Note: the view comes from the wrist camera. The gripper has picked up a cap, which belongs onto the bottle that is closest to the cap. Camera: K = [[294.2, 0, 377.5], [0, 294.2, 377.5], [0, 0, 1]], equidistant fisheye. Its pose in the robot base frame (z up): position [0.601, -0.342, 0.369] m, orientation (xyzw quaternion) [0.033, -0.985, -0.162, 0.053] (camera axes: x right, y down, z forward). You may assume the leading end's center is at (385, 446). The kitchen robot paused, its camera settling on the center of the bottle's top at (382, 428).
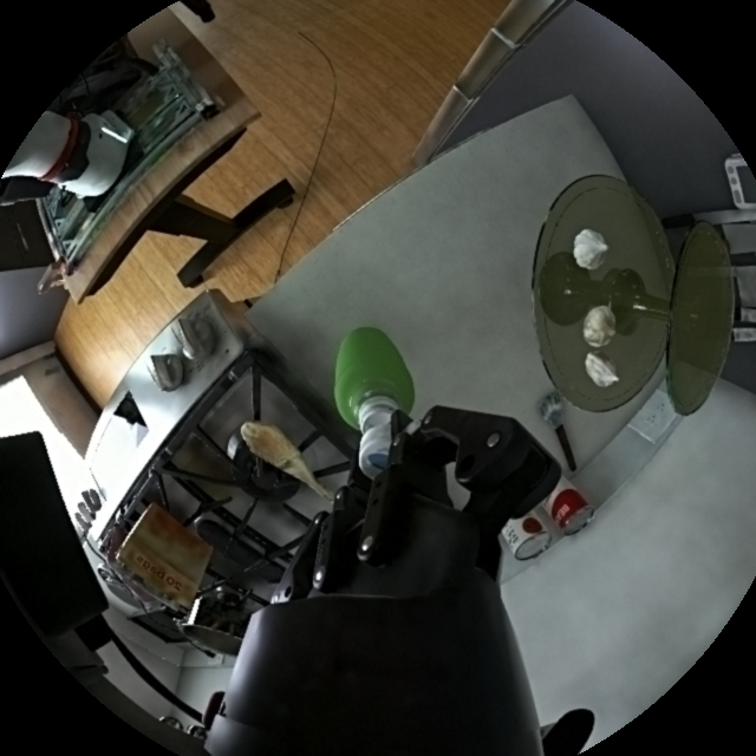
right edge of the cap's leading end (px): (410, 442)
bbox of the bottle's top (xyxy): [362, 410, 401, 445]
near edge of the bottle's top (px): (378, 410)
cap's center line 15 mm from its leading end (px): (385, 460)
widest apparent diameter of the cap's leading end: 51 px
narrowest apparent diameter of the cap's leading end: 42 px
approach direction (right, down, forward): [-0.09, -0.32, 0.94]
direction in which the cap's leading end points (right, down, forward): [0.02, -0.32, 0.95]
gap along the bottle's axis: 17.9 mm
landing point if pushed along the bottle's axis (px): (382, 431)
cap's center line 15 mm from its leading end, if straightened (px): (389, 460)
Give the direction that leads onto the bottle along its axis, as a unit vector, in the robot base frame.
[0.00, 0.00, -1.00]
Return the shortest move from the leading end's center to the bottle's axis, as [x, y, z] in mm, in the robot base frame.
[0.5, -2.4, 0.0]
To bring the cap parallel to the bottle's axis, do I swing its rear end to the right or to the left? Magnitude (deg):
right, 6 degrees
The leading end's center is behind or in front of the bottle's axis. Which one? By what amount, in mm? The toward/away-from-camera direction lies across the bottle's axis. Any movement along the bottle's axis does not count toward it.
behind, 2.4 mm
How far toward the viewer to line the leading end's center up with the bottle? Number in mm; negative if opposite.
2.4
